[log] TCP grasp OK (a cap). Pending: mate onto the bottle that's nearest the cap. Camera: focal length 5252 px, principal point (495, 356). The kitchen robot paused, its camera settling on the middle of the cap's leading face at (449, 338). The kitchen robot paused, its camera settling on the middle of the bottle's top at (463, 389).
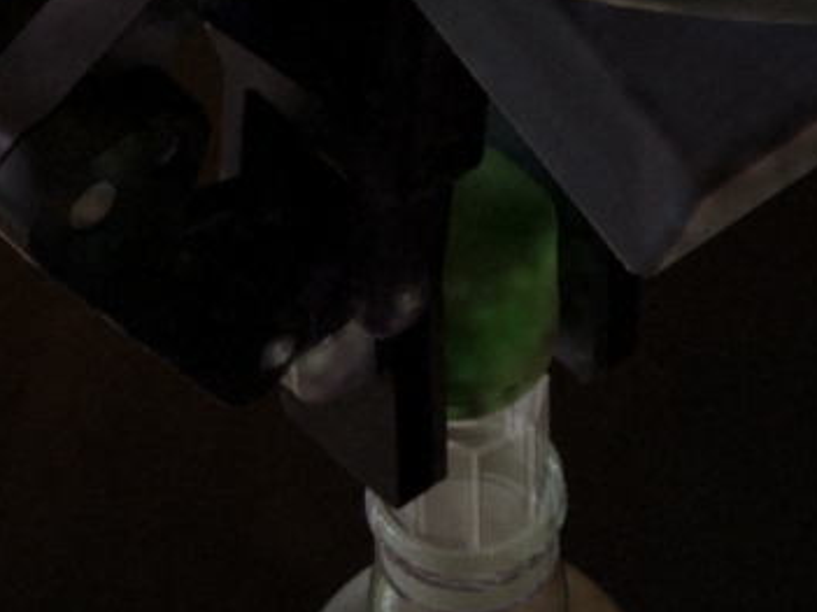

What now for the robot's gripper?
It's lined up and straight, so push it straight on.
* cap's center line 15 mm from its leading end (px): (448, 259)
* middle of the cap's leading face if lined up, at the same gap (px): (462, 346)
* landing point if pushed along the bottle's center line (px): (450, 381)
